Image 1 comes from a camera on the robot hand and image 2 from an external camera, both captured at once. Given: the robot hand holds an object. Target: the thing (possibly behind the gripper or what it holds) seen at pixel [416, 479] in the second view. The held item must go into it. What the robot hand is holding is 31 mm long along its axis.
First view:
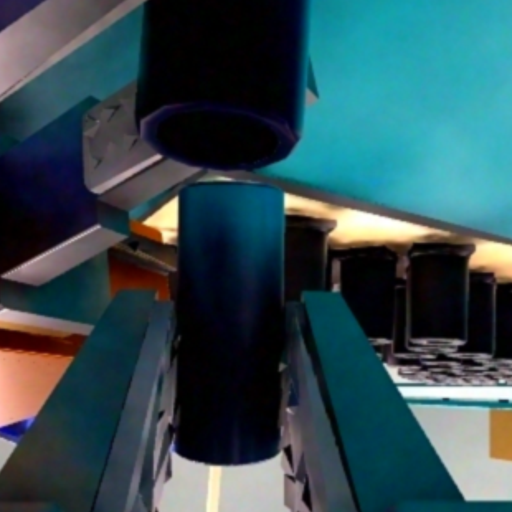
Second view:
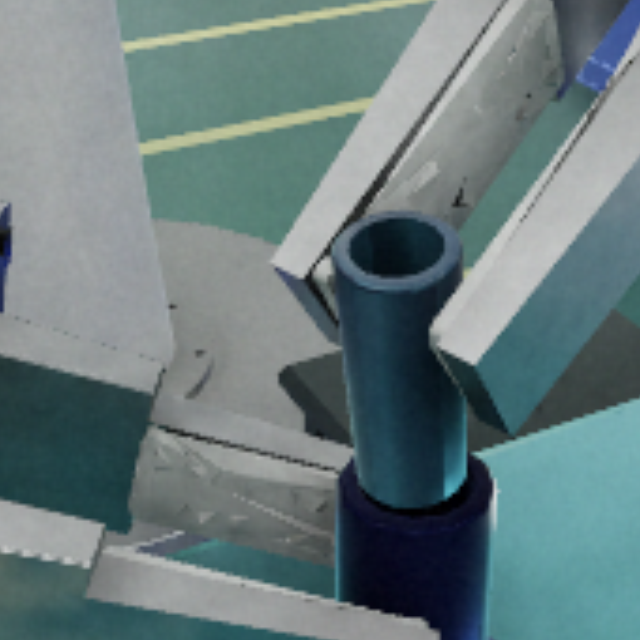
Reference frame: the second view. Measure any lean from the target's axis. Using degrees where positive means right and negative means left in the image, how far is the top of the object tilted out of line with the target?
-3°
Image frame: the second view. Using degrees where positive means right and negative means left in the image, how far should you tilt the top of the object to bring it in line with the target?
3°
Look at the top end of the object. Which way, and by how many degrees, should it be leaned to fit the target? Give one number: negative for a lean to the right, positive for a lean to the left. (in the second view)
-3°
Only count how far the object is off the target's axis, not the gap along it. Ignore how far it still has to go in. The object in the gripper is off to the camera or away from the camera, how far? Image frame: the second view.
To the camera, 3.8 mm.
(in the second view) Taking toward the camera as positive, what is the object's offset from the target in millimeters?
3.8 mm
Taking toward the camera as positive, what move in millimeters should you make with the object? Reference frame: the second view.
-3.8 mm
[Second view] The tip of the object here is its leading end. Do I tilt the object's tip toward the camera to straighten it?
Yes.
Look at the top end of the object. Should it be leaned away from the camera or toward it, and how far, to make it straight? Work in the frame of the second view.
Away from the camera, 10 degrees
